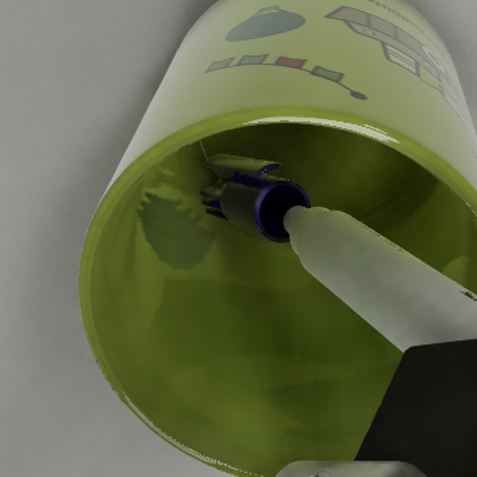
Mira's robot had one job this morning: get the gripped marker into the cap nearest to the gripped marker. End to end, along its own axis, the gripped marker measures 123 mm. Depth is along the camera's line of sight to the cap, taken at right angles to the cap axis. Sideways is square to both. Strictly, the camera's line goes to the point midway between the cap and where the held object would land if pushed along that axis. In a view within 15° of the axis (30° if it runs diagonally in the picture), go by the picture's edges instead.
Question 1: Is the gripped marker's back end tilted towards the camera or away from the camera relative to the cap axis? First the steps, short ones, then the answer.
Leading end at (287, 213)
50 mm back along its center line: (371, 275)
If it were straight, that would be at (400, 250)
The difference has a component of 19.2 px towards the camera
At about 4.36 px/mm, that's 19.2 / 4.36 = 4.4 mm
Its back end leans asin(4.4 / 50) = 5° that way, so its leading end points away from the camera
Answer: Towards

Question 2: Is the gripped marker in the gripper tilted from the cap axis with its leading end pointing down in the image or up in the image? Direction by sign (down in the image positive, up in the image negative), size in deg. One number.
-7

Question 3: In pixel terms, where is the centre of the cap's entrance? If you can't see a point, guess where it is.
(283, 211)

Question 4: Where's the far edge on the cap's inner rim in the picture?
(306, 219)

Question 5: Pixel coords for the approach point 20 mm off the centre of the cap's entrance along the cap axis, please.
(322, 224)

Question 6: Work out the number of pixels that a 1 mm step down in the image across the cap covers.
4.1

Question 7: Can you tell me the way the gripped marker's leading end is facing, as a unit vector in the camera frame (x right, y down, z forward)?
[-0.26, -0.05, 0.96]

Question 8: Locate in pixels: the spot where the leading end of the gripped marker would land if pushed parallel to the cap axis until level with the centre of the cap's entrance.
(283, 211)
